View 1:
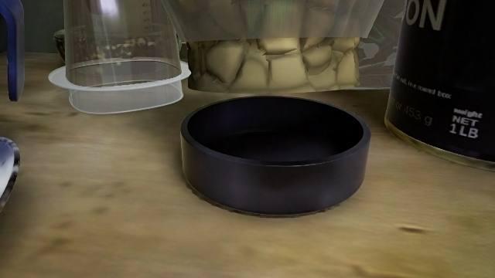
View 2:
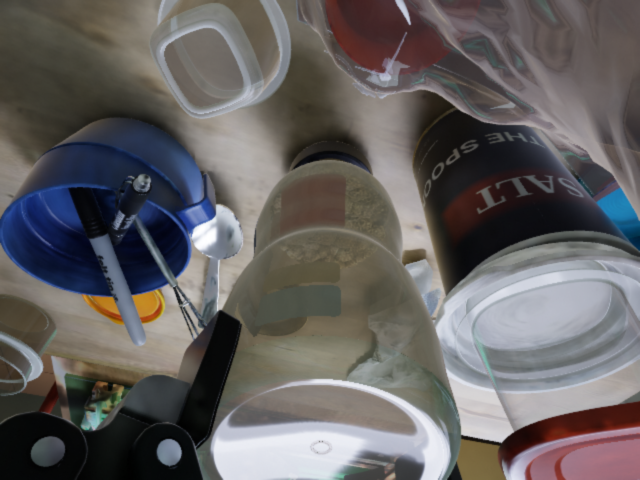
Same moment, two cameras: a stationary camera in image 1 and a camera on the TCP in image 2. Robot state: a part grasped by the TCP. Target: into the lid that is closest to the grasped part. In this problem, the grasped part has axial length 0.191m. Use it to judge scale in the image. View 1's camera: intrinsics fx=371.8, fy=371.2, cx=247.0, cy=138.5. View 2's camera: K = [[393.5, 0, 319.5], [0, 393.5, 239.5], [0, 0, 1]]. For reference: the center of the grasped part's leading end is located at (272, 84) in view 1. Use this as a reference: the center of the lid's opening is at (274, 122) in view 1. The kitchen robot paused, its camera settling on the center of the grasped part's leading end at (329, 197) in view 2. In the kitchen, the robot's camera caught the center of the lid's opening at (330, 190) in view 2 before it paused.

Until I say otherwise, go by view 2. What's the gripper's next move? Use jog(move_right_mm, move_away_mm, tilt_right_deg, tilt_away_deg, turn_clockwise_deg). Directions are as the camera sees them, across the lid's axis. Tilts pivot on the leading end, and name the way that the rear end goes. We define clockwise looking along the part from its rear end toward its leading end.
jog(0.3, 2.7, 0, 11, 0)
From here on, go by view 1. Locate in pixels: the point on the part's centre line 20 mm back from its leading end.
(272, 23)
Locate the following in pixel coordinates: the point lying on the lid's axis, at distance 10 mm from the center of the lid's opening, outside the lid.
(275, 95)
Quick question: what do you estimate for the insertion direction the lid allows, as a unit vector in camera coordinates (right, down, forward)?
[-0.01, 0.92, 0.40]
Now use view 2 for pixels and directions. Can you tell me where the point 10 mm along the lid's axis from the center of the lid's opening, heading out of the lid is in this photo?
(330, 198)
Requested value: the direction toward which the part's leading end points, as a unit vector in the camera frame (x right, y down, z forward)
[0.03, -0.49, 0.87]
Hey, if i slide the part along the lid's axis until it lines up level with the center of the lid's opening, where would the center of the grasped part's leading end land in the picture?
(330, 187)
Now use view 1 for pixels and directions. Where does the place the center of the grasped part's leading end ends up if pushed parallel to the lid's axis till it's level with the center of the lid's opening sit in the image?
(271, 120)
